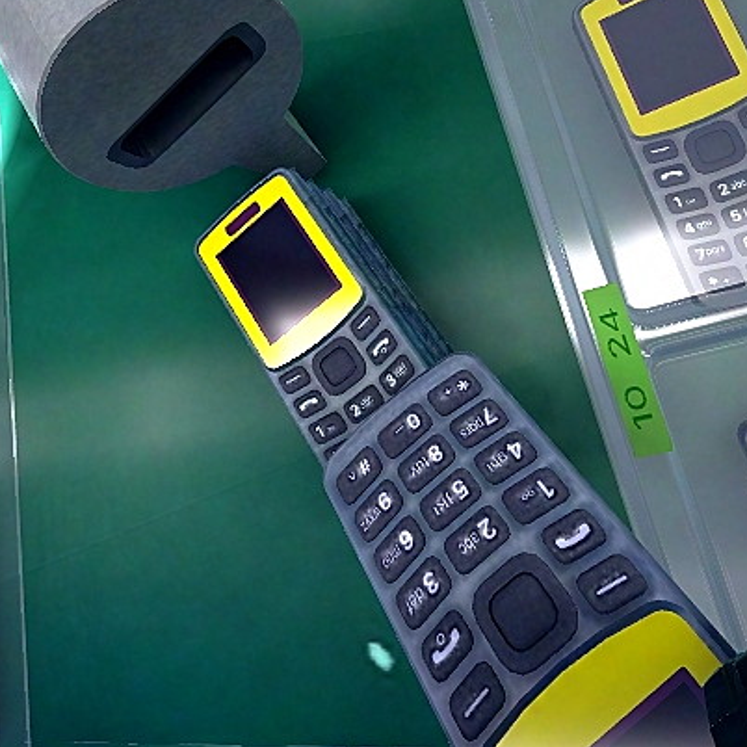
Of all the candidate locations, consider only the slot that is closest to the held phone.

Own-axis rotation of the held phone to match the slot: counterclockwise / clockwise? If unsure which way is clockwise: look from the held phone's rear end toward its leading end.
Counterclockwise

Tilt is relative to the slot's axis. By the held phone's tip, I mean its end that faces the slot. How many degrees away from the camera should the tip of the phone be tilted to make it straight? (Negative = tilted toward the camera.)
-25°

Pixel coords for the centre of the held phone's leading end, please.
(393, 405)

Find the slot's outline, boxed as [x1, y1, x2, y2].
[120, 36, 252, 157]

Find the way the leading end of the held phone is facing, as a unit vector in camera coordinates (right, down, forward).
[-0.50, -0.57, 0.65]

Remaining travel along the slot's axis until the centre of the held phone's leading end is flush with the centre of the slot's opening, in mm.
109.9 mm

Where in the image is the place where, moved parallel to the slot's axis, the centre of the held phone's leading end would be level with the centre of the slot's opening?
(189, 100)

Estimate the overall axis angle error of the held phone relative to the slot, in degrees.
25
